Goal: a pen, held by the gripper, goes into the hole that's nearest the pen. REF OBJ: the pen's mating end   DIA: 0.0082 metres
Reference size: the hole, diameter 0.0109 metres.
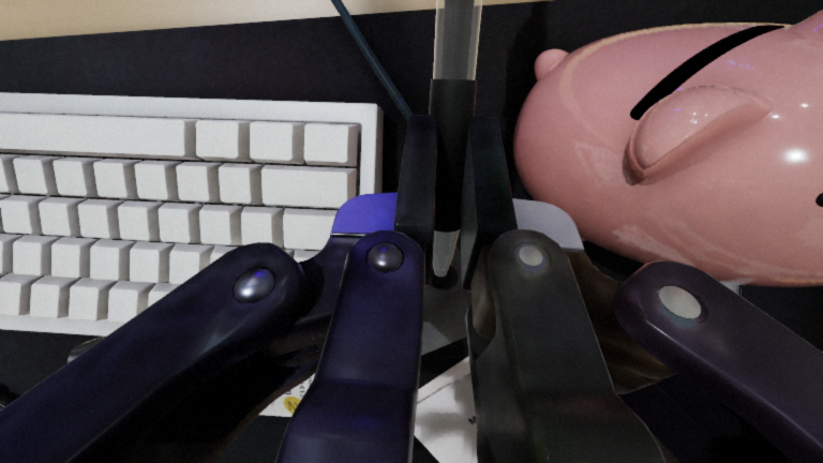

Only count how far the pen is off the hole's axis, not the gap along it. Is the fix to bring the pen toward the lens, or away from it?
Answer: Away from the lens, 3.5 mm.

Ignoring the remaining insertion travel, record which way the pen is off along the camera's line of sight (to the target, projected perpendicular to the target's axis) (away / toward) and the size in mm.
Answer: Toward, 3.5 mm

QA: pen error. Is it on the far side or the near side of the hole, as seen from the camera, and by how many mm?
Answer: Near side, 3.5 mm

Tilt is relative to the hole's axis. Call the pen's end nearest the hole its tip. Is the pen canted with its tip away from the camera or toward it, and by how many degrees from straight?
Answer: Tip toward the camera, 18°

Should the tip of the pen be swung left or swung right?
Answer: It should be swung left.

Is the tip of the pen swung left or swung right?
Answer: It's swung right.
